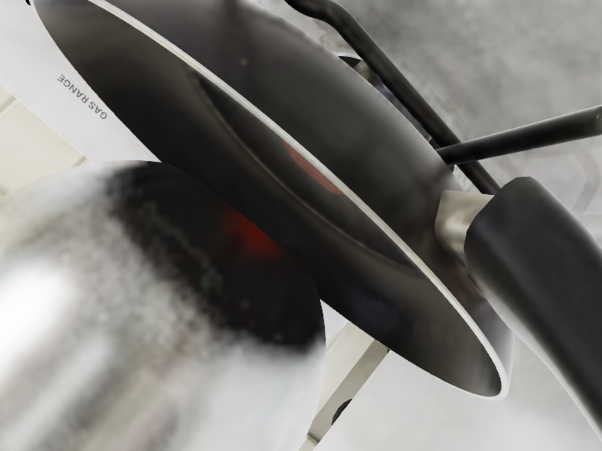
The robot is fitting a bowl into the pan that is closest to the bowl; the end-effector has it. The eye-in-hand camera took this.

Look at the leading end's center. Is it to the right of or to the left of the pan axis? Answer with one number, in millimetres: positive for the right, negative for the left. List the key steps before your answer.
Leading end at (242, 226), pan at (265, 225)
Gap along the axis ≈ 5.3 mm
Pushed straight in, it lands at (248, 219)
Its miss has a component of 16.1 px to the left
Scale that way ≈ 1.87 px/mm
Offset = 16.1 / 1.87 = 8.6 mm
So: -8.6
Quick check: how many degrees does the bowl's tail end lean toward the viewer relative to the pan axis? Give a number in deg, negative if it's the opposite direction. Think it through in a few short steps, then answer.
If it were straight, the bowl would be seen about 84° from end-on
It's seen about 85° from end-on
Its tail end leans 85 - 84 = 1° away from the viewer, so its leading end points toward the viewer
So: -1
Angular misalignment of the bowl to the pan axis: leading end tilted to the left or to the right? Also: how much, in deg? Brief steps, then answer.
Leading end at (242, 226)
50 mm back along its center line: (183, 296)
If it were straight, that would be at (181, 295)
The difference has a component of 2.4 px to the right
At about 1.85 px/mm, that's 2.4 / 1.85 = 1.3 mm
Its tail end leans asin(1.3 / 50) = 1° that way, so its leading end points to the left
So: Left, 1°
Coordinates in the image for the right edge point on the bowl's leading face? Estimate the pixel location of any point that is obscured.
(315, 286)
